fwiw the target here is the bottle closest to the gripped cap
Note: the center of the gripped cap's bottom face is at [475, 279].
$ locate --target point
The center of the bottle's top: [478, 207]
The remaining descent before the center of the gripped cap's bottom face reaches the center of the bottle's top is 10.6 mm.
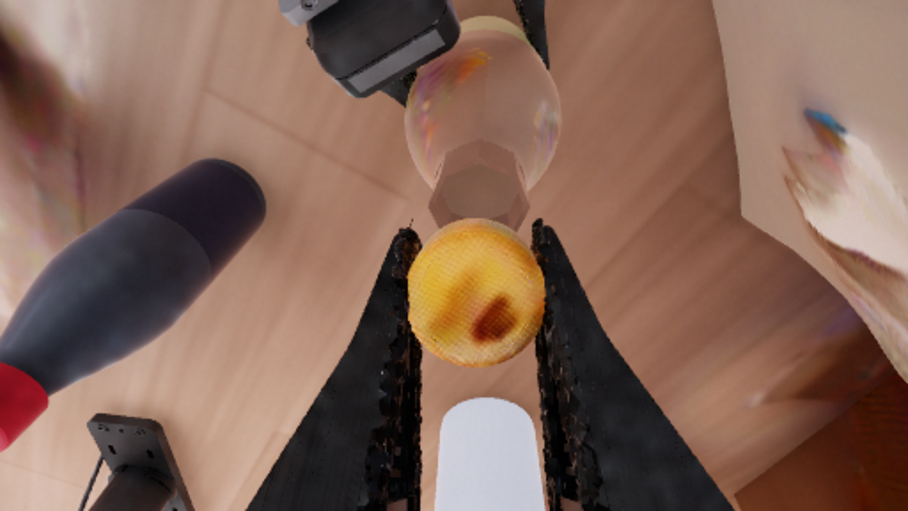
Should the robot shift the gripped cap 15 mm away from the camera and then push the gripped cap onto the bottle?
Not yet. That move goes the wrong way. Swing the gripped cap's tail end 19° away from the camera, pivoting on its leading end. Shift the gripped cap 15 mm towards the camera. Then push it straight on.
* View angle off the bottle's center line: 26°
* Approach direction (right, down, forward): [0.07, -0.53, 0.84]
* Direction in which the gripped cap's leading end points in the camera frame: [0.06, -0.22, 0.97]
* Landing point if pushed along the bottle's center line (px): [476, 257]
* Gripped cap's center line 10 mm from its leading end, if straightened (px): [474, 302]
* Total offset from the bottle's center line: 15 mm
